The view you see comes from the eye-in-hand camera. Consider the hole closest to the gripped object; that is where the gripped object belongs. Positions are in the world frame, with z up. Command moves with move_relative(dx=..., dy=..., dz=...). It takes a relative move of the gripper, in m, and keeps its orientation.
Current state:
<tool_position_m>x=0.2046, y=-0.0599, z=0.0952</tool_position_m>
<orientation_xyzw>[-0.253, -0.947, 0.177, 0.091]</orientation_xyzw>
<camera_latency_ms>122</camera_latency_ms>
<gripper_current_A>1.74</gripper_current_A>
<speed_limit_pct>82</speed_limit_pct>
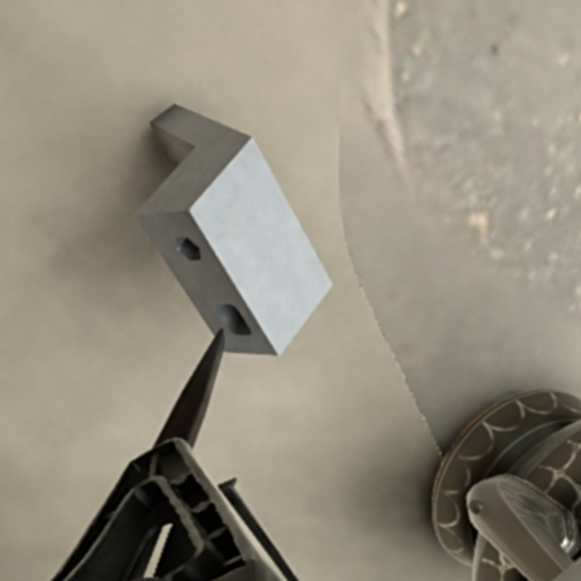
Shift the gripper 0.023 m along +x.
move_relative(dx=0.0230, dy=0.0000, dz=0.0000)
